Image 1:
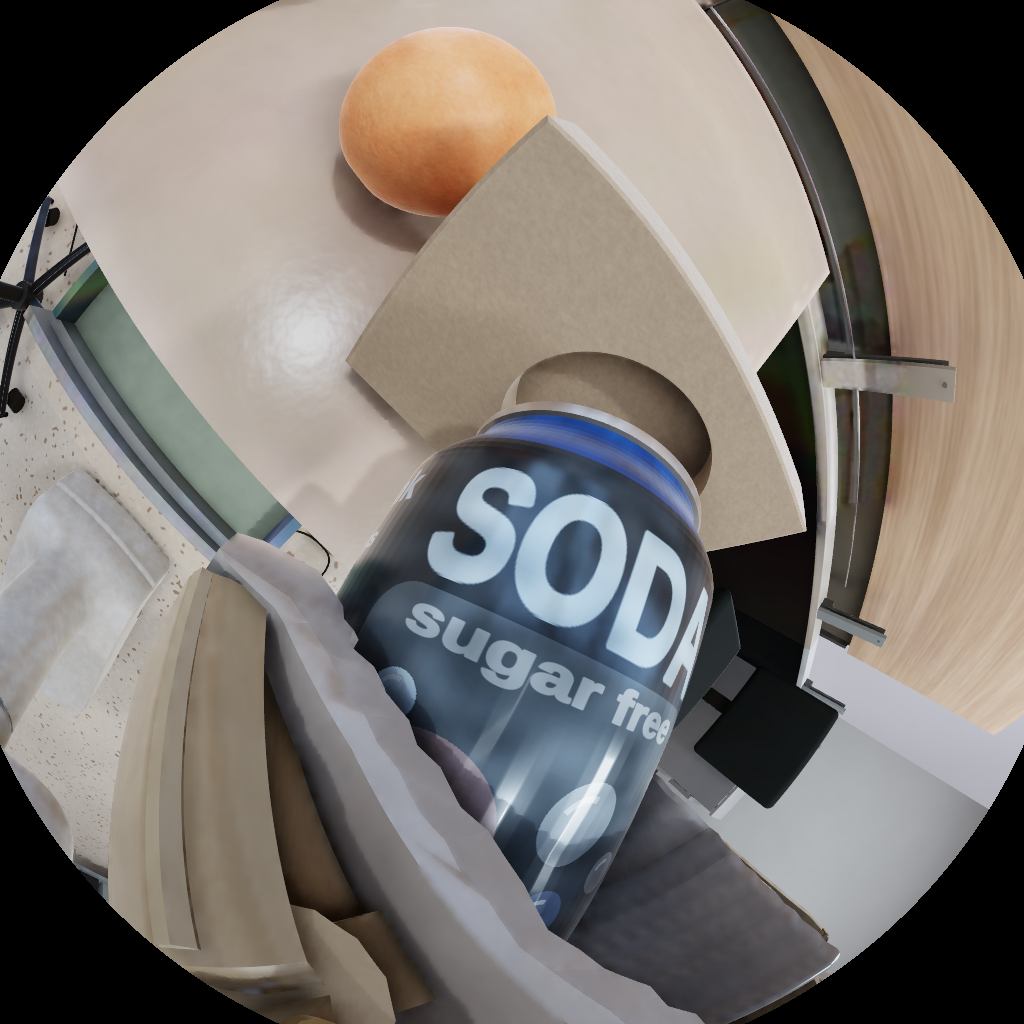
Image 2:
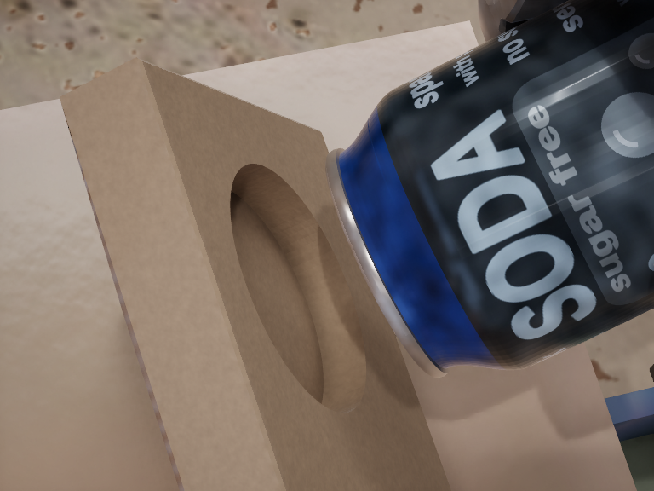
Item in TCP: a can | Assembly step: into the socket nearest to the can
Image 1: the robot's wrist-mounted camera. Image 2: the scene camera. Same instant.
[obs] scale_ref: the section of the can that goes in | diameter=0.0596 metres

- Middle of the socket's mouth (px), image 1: (600, 452)
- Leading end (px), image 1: (582, 493)
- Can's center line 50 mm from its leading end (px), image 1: (483, 705)
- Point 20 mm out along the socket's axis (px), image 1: (579, 505)
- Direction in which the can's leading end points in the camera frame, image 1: [0.42, -0.79, 0.45]
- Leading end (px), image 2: (382, 265)
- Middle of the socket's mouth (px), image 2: (302, 286)
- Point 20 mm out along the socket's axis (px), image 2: (380, 252)
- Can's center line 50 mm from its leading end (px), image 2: (594, 163)
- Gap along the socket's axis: 20.8 mm
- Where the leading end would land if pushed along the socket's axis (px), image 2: (300, 299)
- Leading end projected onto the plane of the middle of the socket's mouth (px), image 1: (604, 438)

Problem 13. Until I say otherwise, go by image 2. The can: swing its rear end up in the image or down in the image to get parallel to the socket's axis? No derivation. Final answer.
Down

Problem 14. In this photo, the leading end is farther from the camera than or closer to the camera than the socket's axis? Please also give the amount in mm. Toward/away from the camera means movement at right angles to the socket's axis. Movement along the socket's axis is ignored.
Closer, 4.5 mm

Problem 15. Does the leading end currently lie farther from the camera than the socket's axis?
No

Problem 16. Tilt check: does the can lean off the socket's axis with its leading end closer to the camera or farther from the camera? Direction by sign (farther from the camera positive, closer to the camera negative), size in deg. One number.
-7
